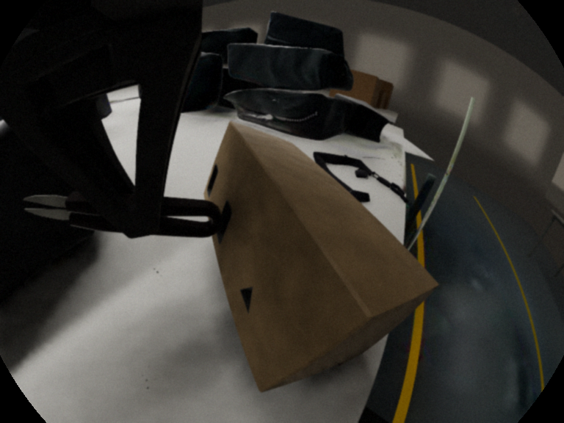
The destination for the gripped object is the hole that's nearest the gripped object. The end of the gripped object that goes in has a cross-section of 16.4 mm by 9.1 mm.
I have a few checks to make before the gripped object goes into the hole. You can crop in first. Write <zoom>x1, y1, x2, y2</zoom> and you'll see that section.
<zoom>140, 170, 270, 300</zoom>
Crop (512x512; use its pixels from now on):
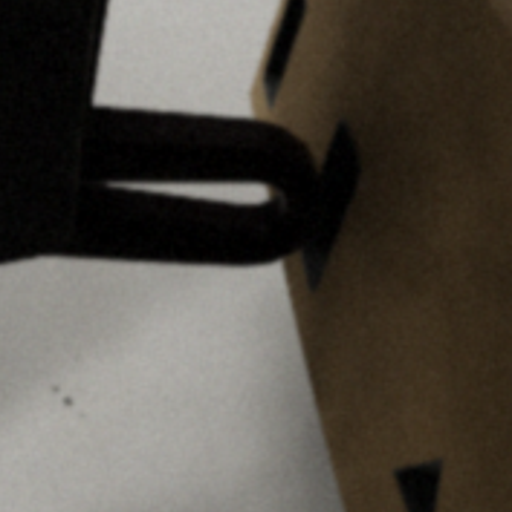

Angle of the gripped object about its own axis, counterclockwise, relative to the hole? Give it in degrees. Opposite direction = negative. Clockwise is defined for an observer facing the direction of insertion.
1

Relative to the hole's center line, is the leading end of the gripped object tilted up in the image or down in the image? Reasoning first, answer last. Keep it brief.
Leading end at (320, 198)
20 mm back along its center line: (148, 187)
If it were straight, that would be at (150, 174)
The difference has a component of 13.6 px down in the image
At about 9.1 px/mm, that's 13.6 / 9.1 = 1.5 mm
Its tail end leans asin(1.5 / 20) = 4° that way, so its leading end points up in the image
Final answer: up

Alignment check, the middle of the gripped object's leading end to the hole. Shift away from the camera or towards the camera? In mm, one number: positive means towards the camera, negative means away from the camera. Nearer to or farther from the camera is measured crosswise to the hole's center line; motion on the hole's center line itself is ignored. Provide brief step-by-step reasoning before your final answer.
Leading end at (320, 198), hole at (326, 206)
Gap along the axis ≈ 1.9 mm
Pushed straight in, it lands at (335, 200)
Its miss has a component of 7.6 px towards the camera
Scale that way ≈ 2.72 px/mm
Offset = 7.6 / 2.72 = 2.8 mm
Final answer: -2.8

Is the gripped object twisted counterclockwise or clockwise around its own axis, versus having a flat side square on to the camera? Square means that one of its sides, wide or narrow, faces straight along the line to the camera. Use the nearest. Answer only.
clockwise

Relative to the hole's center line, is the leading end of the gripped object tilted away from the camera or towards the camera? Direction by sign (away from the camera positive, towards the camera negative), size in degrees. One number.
-8

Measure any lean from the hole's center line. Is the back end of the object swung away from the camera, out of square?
Yes

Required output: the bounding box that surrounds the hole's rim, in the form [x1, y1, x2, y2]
[298, 116, 360, 294]

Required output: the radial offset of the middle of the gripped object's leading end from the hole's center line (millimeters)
2.9
